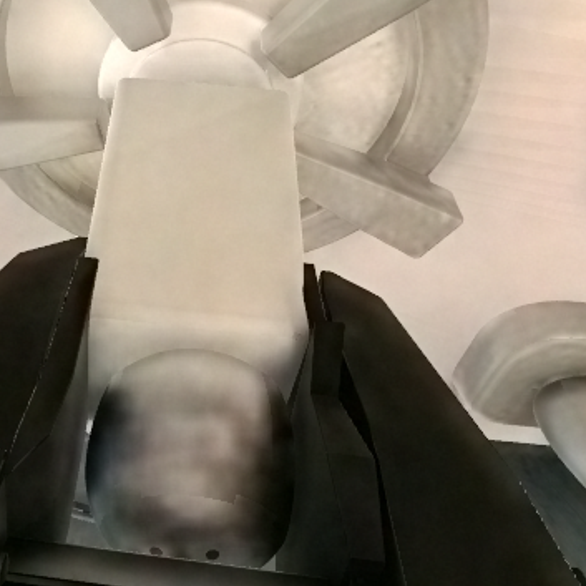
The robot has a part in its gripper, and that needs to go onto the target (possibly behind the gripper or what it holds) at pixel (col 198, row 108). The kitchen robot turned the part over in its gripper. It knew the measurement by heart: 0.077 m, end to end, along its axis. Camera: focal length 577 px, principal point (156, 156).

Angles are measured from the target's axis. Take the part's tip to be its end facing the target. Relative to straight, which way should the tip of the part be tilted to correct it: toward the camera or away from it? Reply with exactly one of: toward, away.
toward
